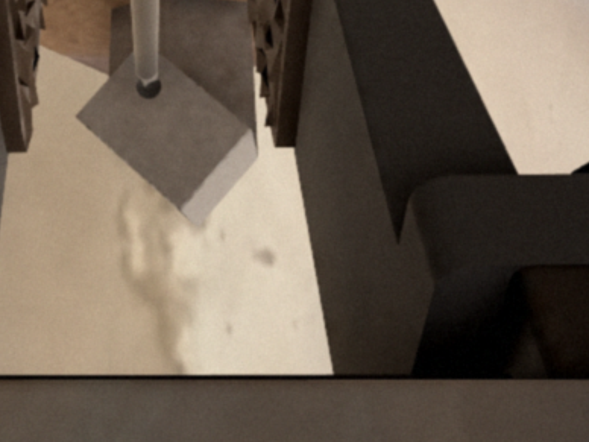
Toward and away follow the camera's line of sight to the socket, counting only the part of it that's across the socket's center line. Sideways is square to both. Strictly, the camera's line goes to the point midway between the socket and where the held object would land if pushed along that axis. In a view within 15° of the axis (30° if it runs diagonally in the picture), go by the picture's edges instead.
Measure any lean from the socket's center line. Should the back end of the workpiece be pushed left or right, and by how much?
Left, 7°
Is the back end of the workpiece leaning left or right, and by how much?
Right, 7°
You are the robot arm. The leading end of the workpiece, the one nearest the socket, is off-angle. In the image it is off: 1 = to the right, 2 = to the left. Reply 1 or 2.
2
